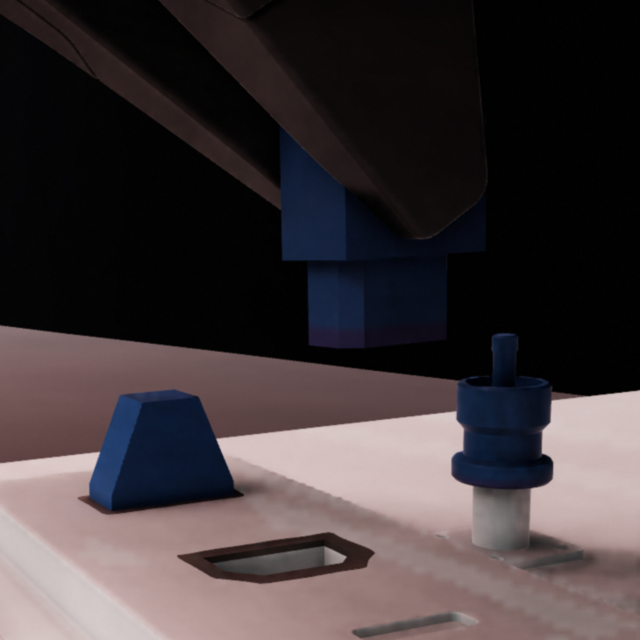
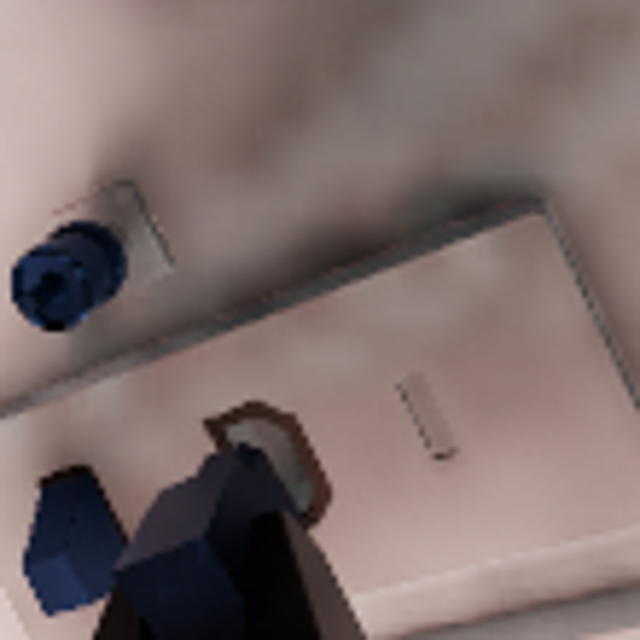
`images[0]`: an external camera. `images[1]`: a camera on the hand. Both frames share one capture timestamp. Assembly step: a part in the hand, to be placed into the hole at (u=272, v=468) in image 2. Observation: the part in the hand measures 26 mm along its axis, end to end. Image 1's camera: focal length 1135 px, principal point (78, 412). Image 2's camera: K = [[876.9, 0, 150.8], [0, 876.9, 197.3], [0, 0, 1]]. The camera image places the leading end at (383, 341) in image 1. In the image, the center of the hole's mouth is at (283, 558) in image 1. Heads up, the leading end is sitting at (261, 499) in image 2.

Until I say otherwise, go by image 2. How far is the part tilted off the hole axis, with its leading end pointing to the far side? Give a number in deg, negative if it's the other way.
-1
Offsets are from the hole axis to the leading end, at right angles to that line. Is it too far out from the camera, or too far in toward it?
Too far in toward the camera, 12 mm.
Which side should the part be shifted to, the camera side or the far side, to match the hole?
The far side, 12 mm.
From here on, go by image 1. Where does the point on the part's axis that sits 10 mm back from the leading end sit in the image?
(383, 258)
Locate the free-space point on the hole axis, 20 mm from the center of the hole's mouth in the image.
(282, 406)
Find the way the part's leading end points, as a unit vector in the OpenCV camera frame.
[0.05, 0.99, 0.15]
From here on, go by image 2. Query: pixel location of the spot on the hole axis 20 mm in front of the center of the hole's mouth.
(248, 538)
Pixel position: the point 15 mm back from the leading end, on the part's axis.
(234, 570)
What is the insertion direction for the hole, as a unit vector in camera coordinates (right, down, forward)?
[0.30, -0.22, 0.93]
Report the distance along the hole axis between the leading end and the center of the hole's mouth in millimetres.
28 mm
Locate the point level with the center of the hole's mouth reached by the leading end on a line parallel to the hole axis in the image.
(294, 404)
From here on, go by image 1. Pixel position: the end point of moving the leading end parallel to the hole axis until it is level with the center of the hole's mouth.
(381, 566)
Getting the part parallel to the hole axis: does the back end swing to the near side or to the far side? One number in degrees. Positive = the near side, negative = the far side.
1
